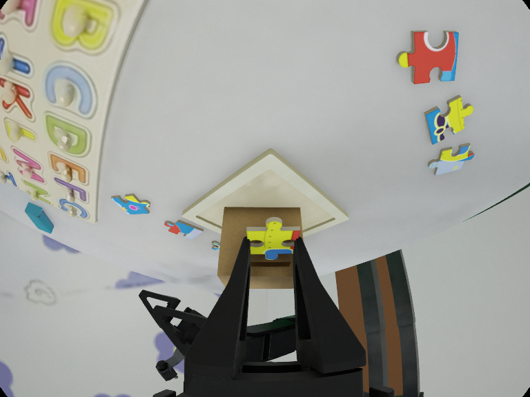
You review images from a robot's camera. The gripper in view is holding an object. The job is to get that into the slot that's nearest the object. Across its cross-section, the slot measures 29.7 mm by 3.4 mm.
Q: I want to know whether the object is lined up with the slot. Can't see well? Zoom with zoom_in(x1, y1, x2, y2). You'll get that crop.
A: zoom_in(220, 210, 320, 310)
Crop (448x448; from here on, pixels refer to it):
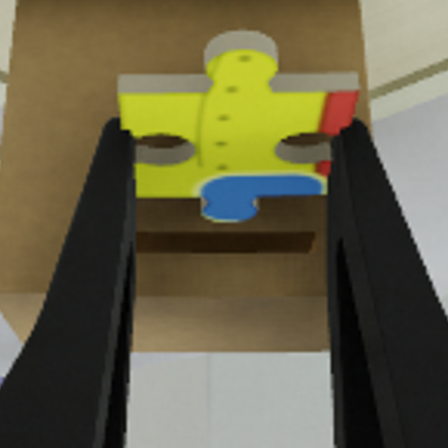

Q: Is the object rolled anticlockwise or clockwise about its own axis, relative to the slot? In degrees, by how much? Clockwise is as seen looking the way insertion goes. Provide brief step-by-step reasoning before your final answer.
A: Across its leading end, its midline runs from [207, 215] to [248, 214]
Matched to the slot, that would run from [207, 214] to [248, 214]
So it's rolled about 1° anticlockwise
Answer: 1° anticlockwise

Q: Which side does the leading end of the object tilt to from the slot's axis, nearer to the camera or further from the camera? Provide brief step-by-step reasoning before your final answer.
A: If it were straight, the object would be seen about 20° from end-on
It's seen about 24° from end-on
Its rear end leans 24 - 20 = 4° further from the camera, so its leading end points nearer to the camera
Answer: Nearer

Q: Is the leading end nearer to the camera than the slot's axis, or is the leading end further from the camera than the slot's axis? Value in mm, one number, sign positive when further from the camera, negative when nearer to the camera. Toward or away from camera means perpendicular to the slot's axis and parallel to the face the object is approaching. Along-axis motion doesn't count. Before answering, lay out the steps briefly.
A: Leading end at [228, 214], slot at [222, 242]
Gap along the axis ≈ 5.6 mm
Pushed straight in, it lands at [227, 227]
Its miss has a component of 16.0 px further from the camera
Scale that way ≈ 5.97 px/mm
Offset = 16.0 / 5.97 = 2.7 mm
Answer: 2.7

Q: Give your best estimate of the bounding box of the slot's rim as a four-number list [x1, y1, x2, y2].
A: [126, 231, 318, 252]

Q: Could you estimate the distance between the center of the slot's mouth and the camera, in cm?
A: 15.9 cm

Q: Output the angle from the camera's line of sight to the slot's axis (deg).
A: 19

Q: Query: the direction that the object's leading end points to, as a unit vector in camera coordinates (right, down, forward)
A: [-0.01, 0.64, 0.77]
